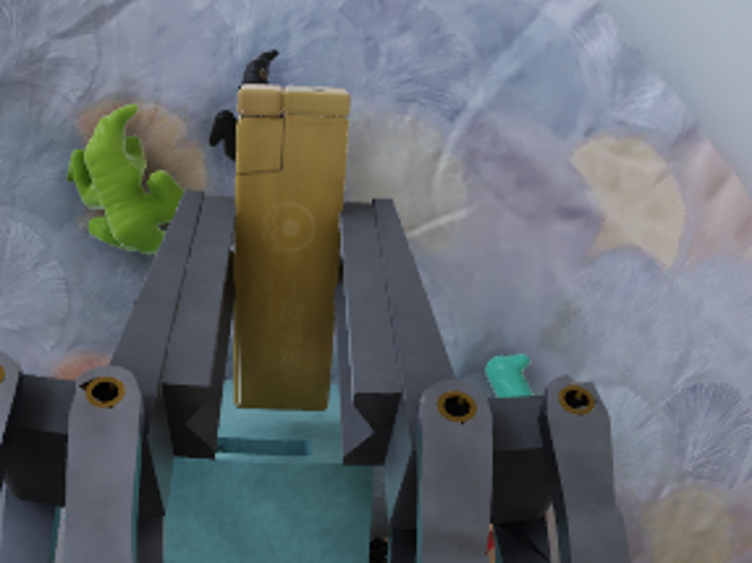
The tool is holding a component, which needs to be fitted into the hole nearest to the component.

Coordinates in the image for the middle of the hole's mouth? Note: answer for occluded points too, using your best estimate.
(258, 446)
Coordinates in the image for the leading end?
(281, 400)
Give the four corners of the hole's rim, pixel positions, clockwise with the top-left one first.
(210, 436), (312, 441), (311, 456), (201, 451)
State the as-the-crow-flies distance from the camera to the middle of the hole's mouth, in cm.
15.6 cm
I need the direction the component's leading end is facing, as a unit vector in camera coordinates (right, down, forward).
[-0.05, 0.97, 0.23]
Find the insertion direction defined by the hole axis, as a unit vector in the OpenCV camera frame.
[-0.02, 0.99, -0.14]
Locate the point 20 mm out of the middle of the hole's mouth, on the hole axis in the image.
(259, 366)
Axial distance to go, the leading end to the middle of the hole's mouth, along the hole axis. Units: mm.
8.0 mm
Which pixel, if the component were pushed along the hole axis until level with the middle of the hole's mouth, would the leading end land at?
(280, 429)
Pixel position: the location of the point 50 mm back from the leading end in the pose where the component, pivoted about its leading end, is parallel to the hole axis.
(285, 209)
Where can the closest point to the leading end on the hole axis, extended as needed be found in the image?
(259, 415)
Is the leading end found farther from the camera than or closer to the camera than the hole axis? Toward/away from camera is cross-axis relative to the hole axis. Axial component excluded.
farther
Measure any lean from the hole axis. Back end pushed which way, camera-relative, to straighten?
Away from the camera.
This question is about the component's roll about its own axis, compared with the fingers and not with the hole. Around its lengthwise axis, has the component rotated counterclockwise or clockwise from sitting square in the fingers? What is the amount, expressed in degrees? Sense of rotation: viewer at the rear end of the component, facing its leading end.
counterclockwise, 1°
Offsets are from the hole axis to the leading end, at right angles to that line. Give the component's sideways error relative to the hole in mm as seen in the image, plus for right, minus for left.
+5.4 mm
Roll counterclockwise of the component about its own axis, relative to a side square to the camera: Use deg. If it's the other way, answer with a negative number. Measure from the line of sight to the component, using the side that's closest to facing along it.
1
